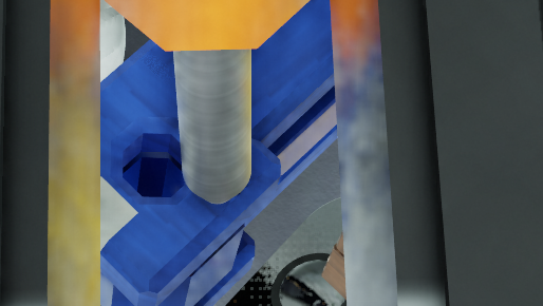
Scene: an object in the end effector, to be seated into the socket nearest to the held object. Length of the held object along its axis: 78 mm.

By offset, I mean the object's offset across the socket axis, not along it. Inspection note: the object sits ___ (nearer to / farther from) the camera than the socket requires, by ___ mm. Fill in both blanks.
Nearer to, 5 mm

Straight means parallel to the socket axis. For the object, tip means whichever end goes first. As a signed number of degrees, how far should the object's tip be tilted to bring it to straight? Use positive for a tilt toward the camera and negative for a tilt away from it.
-4°

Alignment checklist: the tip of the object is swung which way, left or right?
right

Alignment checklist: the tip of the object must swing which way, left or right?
left
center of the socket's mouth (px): (157, 160)
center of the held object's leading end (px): (217, 189)
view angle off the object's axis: 26 degrees
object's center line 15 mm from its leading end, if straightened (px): (234, 122)
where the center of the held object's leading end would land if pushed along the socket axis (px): (209, 222)
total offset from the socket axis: 8 mm
